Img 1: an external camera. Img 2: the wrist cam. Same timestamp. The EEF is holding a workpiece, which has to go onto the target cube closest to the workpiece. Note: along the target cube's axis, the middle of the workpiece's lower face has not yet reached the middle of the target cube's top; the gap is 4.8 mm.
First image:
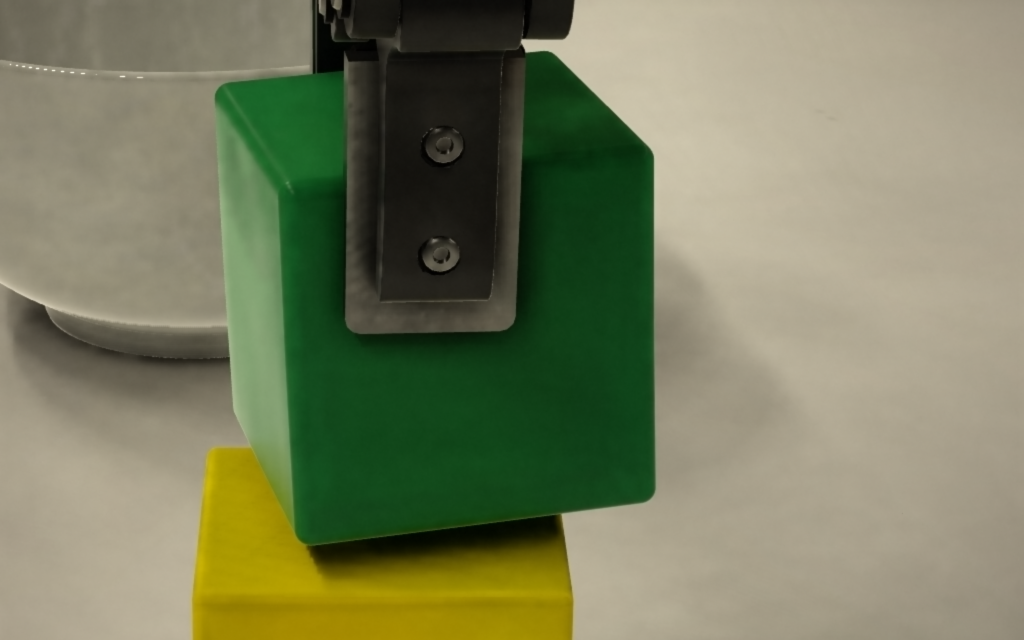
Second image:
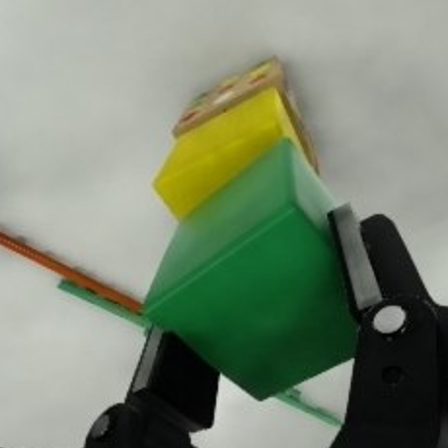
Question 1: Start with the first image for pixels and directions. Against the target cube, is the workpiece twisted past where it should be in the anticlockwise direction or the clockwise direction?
anticlockwise
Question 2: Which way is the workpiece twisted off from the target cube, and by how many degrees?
Counterclockwise, 12°
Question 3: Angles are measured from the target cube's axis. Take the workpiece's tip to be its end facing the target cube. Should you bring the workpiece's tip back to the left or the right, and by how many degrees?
The left, 3°
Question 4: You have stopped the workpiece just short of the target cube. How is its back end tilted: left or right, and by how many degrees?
Left, 3°
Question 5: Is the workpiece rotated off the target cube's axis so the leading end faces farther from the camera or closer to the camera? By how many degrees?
0 deg
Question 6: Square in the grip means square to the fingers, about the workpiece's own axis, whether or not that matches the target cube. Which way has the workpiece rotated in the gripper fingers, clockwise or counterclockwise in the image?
Counterclockwise
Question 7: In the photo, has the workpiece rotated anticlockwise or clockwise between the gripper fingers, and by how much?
It has rotated 7° anticlockwise between the fingers.
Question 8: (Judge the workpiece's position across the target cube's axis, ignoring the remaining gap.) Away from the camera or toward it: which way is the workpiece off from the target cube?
away
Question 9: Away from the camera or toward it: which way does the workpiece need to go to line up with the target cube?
toward
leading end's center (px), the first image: [438, 460]
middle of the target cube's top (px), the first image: [381, 515]
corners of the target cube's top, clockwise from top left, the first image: [206, 443], [554, 444], [575, 595], [189, 595]
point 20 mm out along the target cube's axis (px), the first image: [383, 379]
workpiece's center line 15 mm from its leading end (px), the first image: [434, 359]
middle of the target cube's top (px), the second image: [245, 213]
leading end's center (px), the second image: [273, 228]
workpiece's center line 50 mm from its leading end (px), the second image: [272, 325]
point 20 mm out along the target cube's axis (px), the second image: [242, 244]
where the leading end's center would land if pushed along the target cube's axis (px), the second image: [273, 222]
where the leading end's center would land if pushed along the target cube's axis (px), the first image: [437, 493]
